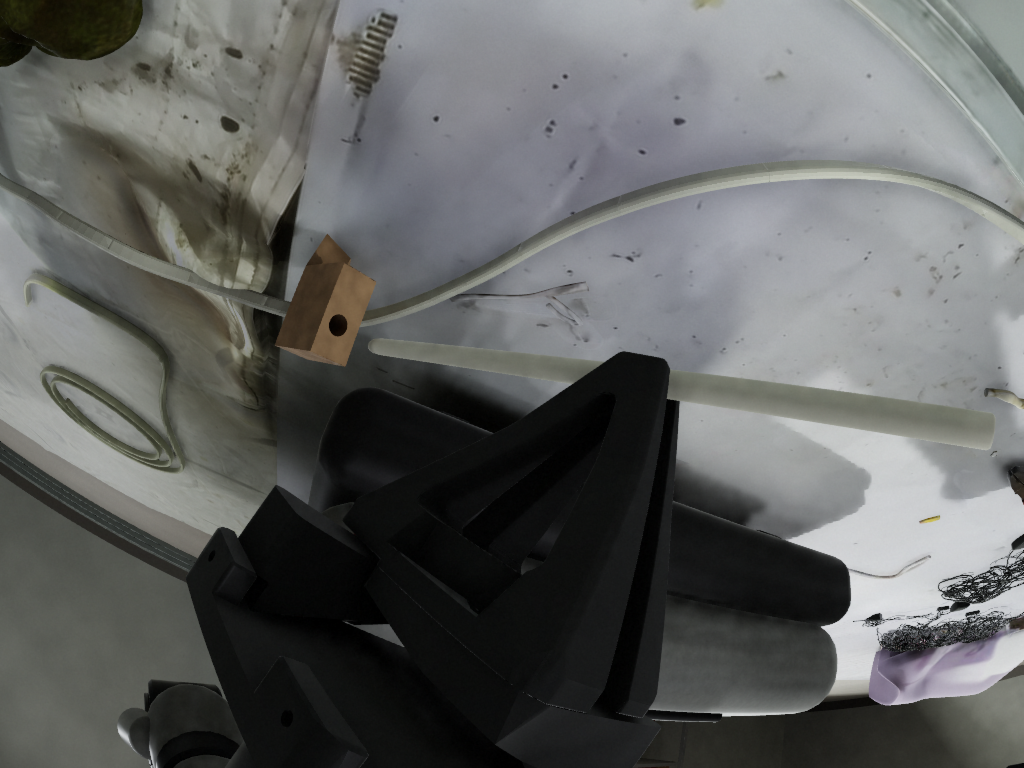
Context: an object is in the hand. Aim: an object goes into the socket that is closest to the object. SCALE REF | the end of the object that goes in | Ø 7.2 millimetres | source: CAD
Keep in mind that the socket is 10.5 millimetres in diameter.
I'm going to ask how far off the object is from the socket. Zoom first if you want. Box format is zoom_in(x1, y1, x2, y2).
zoom_in(290, 280, 420, 410)
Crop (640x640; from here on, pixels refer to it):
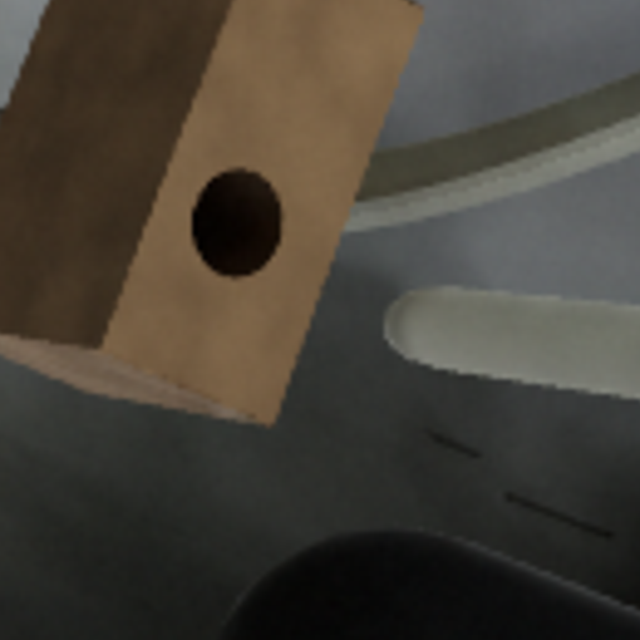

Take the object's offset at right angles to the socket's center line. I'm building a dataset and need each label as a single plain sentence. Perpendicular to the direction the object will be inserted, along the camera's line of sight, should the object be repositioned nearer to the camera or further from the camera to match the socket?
It should be repositioned nearer to the camera.

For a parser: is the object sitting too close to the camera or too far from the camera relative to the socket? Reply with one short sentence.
It is too far from the camera.

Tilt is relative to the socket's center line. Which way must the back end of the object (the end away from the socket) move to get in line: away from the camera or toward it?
Away from the camera

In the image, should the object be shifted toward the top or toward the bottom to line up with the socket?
Toward the top

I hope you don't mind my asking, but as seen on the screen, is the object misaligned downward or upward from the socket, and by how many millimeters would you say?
Downward, 7.6 mm
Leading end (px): (403, 323)
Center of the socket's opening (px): (237, 223)
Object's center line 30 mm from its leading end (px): (581, 345)
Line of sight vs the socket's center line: 33°
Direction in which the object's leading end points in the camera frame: [-0.70, -0.12, 0.71]
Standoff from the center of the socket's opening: 21.2 mm
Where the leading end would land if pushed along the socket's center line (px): (273, 306)
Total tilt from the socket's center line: 8°
